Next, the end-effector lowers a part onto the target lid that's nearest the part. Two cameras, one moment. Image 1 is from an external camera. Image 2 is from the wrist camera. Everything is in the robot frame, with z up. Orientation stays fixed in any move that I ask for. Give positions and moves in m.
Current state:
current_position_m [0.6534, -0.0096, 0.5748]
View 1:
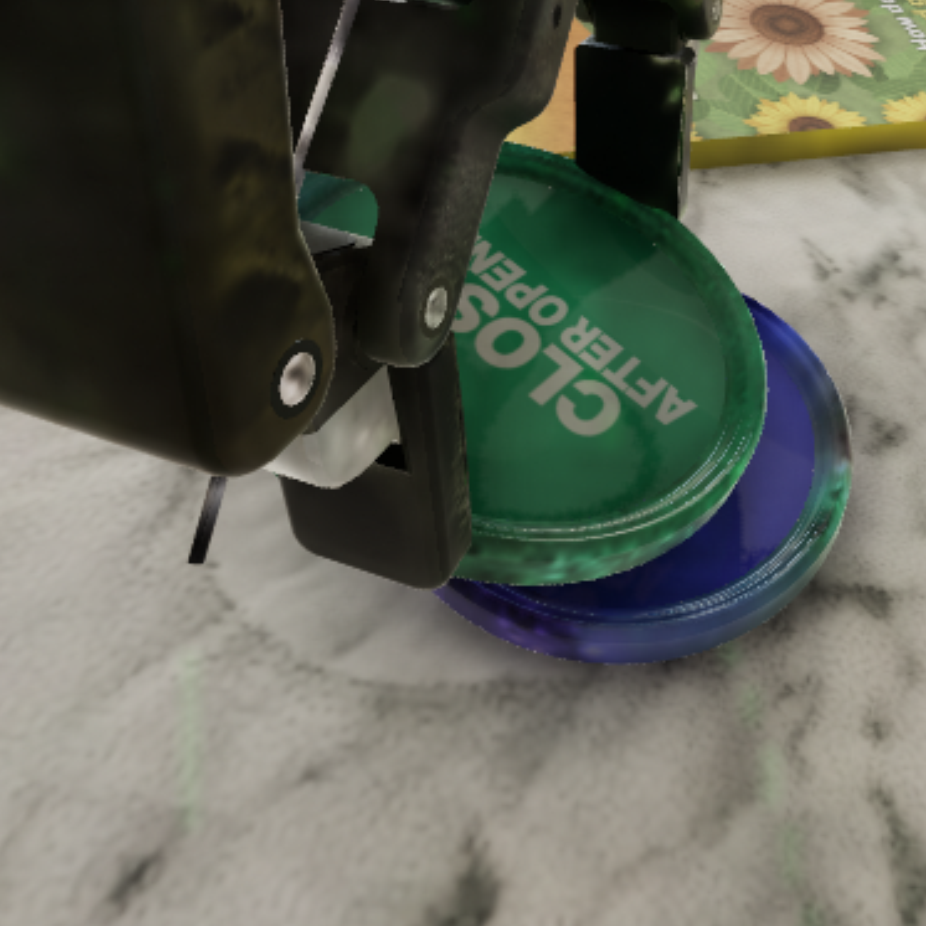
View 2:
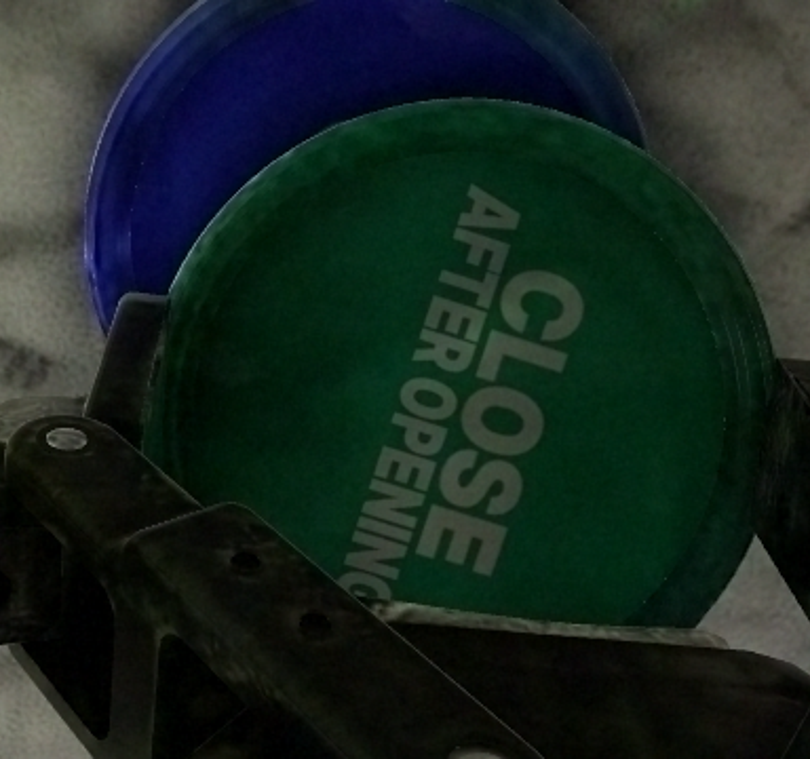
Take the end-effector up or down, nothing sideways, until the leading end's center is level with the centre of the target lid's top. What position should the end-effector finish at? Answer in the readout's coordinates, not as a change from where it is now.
[0.6534, -0.0096, 0.5536]
